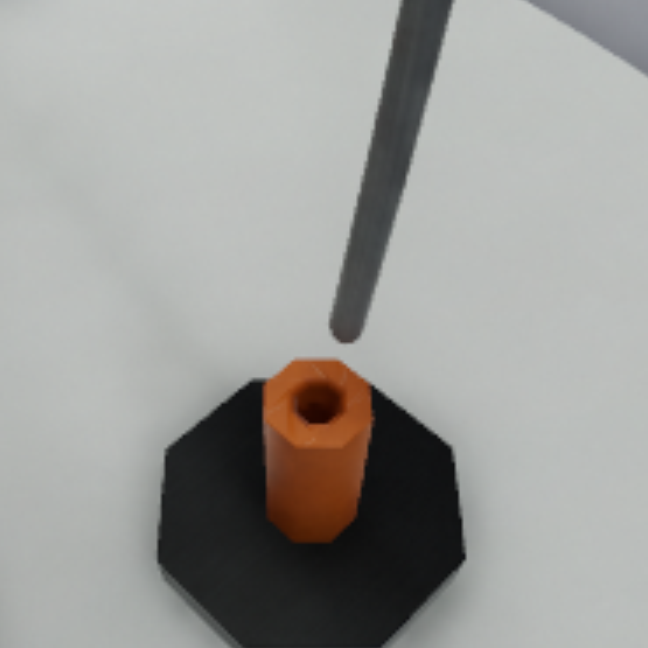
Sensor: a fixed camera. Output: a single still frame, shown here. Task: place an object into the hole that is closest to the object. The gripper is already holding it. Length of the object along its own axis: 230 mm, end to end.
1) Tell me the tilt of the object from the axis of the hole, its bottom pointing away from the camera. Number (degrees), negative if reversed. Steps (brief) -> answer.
If it were straight, the object would be seen about 39° from end-on
It's seen about 42° from end-on
Its top leans 42 - 39 = 3° away from the camera, so its bottom points toward the camera
Answer: -3

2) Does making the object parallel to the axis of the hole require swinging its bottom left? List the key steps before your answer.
Bottom at (344, 335)
50 mm back along its center line: (404, 97)
If it were straight, that would be at (361, 101)
The difference has a component of 43.3 px right
At about 7.49 px/mm, that's 43.3 / 7.49 = 5.8 mm
Its top leans asin(5.8 / 50) = 7° that way, so its bottom points left
Answer: no

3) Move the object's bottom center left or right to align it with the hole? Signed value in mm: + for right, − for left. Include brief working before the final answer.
Bottom at (344, 335), hole at (317, 401)
Gap along the axis ≈ 11.8 mm
Pushed straight in, it lands at (340, 373)
Its miss has a component of 20.5 px right
Scale that way ≈ 5.31 px/mm
Offset = 20.5 / 5.31 = 3.9 mm
Answer: -3.9

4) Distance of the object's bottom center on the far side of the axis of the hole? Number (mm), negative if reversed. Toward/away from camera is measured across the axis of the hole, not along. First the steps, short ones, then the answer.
Bottom at (344, 335), hole at (317, 401)
Gap along the axis ≈ 11.8 mm
Pushed straight in, it lands at (340, 373)
Its miss has a component of 28.9 px away from the camera
Scale that way ≈ 4.37 px/mm
Offset = 28.9 / 4.37 = 6.6 mm
Answer: 6.6
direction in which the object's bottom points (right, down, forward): [-0.06, 0.56, 0.82]
